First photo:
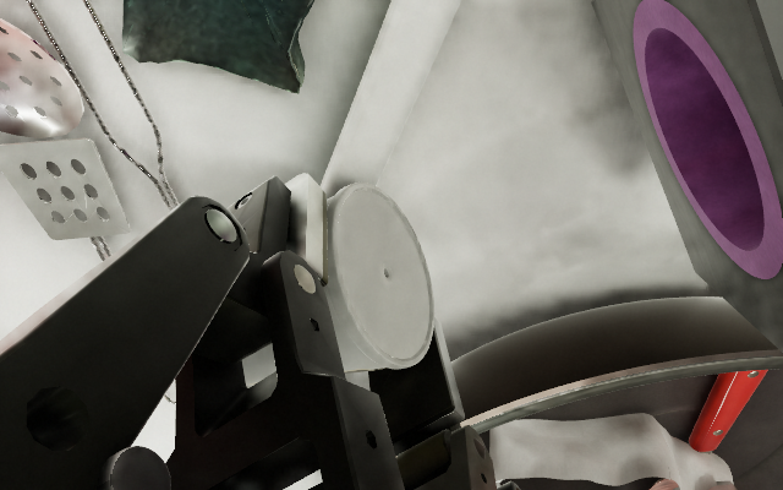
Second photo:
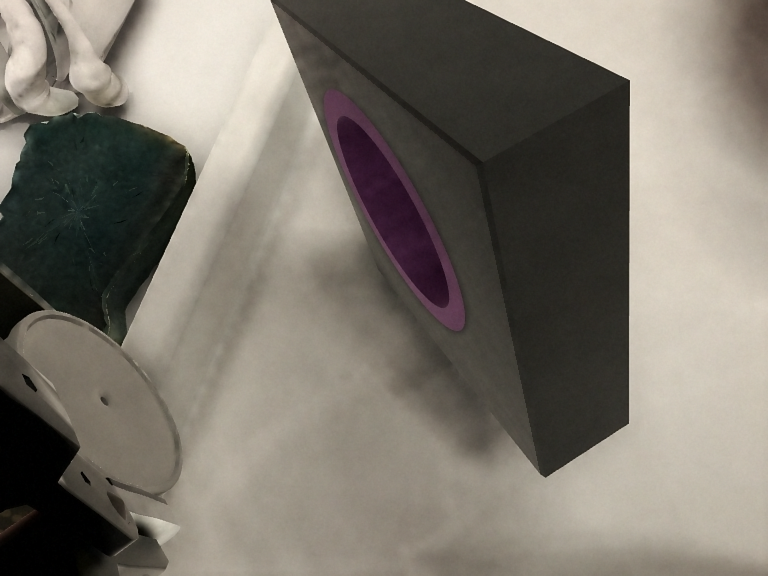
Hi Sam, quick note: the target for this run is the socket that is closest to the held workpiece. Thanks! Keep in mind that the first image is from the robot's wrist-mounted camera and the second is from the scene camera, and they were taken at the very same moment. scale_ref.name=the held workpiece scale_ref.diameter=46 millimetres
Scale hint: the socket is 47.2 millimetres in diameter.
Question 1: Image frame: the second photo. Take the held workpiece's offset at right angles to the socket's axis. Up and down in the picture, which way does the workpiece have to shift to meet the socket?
Up
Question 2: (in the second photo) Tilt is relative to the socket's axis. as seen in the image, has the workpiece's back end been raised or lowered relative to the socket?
it's been lowered.
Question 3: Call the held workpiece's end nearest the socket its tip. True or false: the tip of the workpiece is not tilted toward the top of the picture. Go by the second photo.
False
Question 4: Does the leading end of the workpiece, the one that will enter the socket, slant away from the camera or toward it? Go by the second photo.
toward
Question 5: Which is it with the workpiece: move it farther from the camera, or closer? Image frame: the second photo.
Move it closer to the camera, 1.9 mm.
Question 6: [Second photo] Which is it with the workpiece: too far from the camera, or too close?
Too far from the camera, 1.9 mm.
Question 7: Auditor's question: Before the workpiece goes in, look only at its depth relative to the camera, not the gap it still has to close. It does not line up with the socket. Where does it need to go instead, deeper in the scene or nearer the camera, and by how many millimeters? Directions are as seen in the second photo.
Nearer the camera, 1.9 mm
